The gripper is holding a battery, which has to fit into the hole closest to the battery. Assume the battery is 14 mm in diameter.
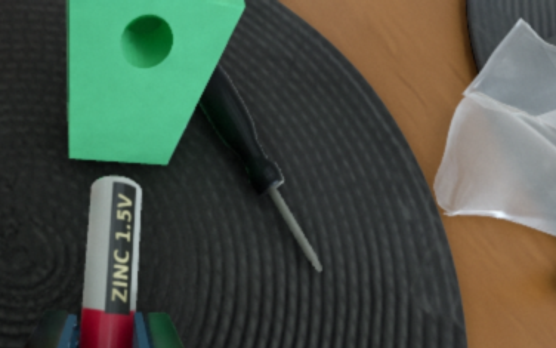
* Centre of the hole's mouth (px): [146, 43]
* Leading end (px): [116, 186]
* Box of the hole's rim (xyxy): [119, 14, 173, 68]
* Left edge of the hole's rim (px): [120, 46]
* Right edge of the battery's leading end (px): [141, 187]
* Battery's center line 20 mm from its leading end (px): [112, 255]
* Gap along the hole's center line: 38 mm
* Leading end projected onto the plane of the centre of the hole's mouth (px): [110, 73]
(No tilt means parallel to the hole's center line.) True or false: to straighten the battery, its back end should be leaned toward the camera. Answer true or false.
true
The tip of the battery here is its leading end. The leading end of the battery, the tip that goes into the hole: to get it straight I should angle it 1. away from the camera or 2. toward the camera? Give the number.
1
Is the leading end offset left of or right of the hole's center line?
Left
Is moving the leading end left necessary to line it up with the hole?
No
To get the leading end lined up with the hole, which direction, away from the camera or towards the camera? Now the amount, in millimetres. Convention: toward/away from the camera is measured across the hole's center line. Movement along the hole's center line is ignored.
8 mm towards
